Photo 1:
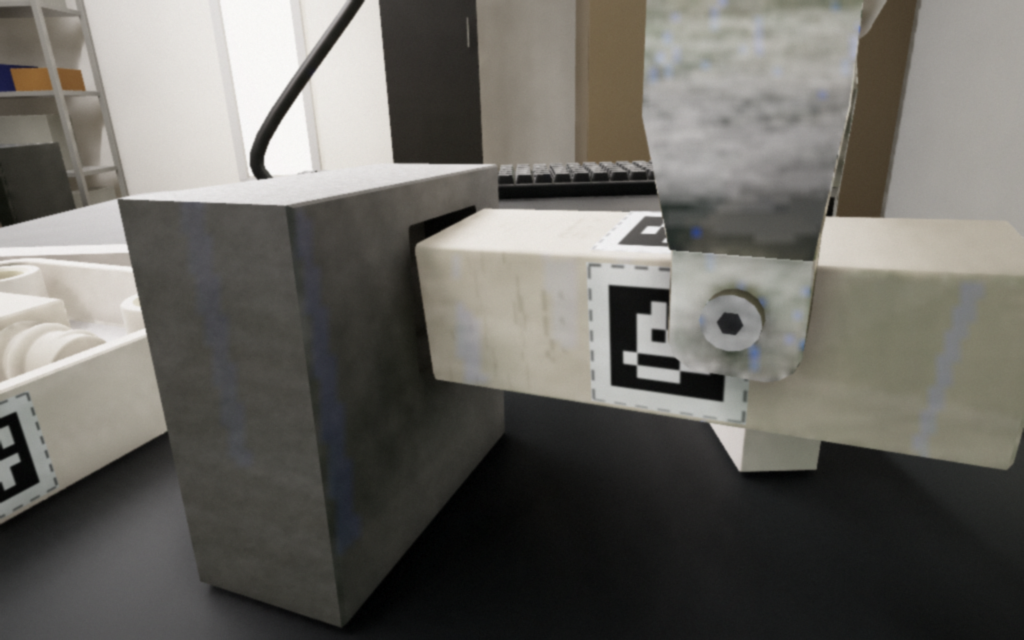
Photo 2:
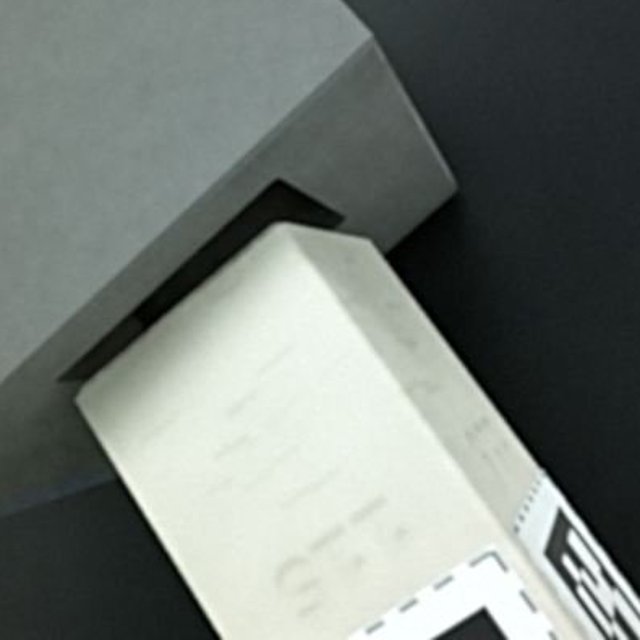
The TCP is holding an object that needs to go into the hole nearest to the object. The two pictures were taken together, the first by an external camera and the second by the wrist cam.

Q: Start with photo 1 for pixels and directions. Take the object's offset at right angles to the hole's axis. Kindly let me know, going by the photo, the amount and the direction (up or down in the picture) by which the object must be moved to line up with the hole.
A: Up, 1.1 mm

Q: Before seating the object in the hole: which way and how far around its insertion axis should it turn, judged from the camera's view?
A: clockwise 5.9°

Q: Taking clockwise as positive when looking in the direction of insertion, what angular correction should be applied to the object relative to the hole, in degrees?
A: 5.9°

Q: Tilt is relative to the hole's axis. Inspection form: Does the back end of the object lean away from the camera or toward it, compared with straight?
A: The back end leans 3.9° toward the camera.

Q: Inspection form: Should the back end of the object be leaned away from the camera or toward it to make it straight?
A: The back end should be leaned 3.9° away from the camera.

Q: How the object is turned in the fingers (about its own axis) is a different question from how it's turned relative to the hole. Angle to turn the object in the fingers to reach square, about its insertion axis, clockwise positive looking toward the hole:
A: +5.7°

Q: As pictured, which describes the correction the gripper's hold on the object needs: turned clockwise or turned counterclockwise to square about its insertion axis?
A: It needs to be turned clockwise.

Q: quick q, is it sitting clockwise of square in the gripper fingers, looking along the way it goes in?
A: no
